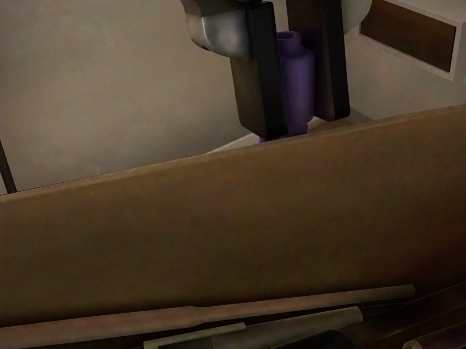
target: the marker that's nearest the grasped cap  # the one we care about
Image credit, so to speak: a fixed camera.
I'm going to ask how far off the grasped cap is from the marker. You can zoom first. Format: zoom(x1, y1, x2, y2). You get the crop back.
zoom(220, 0, 450, 230)
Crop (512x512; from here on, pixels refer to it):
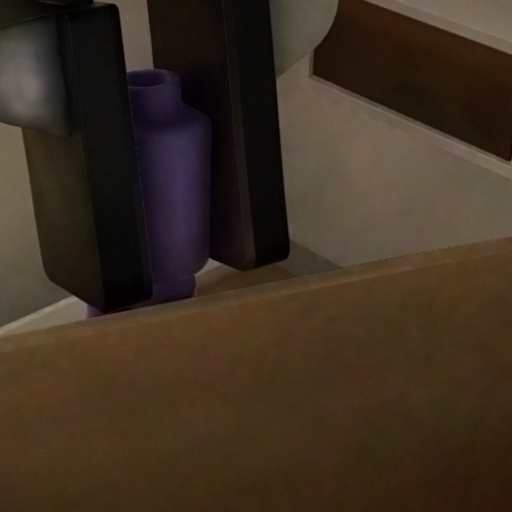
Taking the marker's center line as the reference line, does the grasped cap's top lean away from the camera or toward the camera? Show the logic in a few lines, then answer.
Bottom at [152, 261]
20 mm back along its center line: [145, 123]
If it were straight, that would be at [157, 131]
The difference has a component of 8.6 px away from the camera
At about 3.55 px/mm, that's 8.6 / 3.55 = 2.4 mm
Its top leans asin(2.4 / 20) = 7° that way, so its bottom points toward the camera
So: away
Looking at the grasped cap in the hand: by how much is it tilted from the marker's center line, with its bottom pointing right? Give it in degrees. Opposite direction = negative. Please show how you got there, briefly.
Bottom at [152, 261]
20 mm back along its center line: [145, 123]
If it were straight, that would be at [157, 131]
The difference has a component of 12.3 px left
At about 7.69 px/mm, that's 12.3 / 7.69 = 1.6 mm
Its top leans asin(1.6 / 20) = 5° that way, so its bottom points right
So: 5
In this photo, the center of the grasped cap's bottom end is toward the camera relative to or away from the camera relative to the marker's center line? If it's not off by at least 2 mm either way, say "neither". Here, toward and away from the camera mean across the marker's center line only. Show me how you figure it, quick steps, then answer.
Bottom at [152, 261], marker at [142, 279]
Gap along the axis ≈ 7.4 mm
Pushed straight on, it lands at [150, 305]
Its miss has a component of 26.5 px toward the camera
Scale that way ≈ 3.87 px/mm
Offset = 26.5 / 3.87 = 6.8 mm
So: toward
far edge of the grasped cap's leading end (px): [153, 237]
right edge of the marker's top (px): [197, 281]
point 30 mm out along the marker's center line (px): [149, 89]
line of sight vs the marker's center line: 57 deg
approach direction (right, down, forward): [0.02, 0.79, 0.61]
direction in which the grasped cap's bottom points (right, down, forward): [0.09, 0.86, 0.50]
